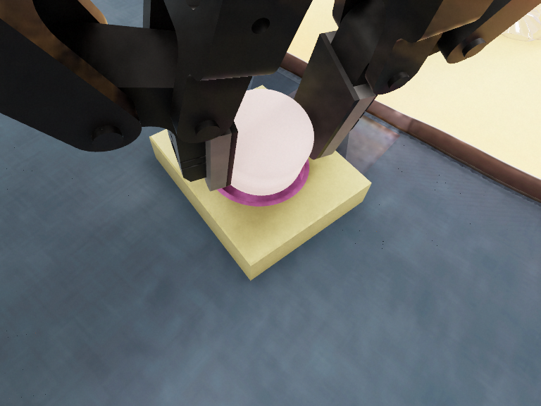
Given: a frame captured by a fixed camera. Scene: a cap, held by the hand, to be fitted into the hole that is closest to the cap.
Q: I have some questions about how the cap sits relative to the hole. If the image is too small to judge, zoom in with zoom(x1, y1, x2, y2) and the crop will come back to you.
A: zoom(180, 60, 370, 250)
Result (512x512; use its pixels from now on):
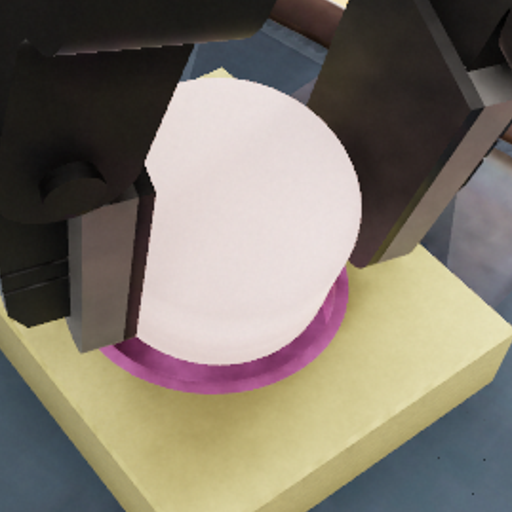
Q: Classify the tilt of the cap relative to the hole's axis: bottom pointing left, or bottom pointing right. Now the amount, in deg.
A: 7° left
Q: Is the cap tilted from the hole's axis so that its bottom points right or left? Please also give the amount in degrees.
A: 7° left
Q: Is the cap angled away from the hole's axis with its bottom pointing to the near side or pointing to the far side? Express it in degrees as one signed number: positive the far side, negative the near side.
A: 14
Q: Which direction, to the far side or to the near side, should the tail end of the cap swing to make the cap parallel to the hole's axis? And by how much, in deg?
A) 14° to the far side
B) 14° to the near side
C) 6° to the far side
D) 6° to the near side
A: A
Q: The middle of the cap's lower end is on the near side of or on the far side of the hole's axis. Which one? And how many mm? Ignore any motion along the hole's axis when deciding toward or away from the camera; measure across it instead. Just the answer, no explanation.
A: 0.4 mm to the far side
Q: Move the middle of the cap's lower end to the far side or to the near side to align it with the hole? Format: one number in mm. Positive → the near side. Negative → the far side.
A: 0.4
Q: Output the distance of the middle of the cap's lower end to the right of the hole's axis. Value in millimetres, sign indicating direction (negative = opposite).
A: 0.1
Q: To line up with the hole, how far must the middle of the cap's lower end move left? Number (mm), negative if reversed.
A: 0.1
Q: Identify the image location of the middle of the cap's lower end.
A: (212, 252)
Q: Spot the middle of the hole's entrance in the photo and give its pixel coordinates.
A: (210, 277)
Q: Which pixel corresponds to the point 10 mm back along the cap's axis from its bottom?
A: (223, 216)
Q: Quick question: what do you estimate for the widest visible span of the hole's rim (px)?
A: 252
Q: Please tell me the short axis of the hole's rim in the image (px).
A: 194
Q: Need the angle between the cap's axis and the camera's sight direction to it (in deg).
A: 28
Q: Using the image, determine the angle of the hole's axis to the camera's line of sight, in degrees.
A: 40
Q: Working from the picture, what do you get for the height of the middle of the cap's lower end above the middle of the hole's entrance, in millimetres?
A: 4.8
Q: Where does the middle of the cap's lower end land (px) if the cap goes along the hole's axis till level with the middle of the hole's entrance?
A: (211, 275)
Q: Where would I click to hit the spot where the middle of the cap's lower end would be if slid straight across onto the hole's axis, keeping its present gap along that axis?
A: (211, 254)
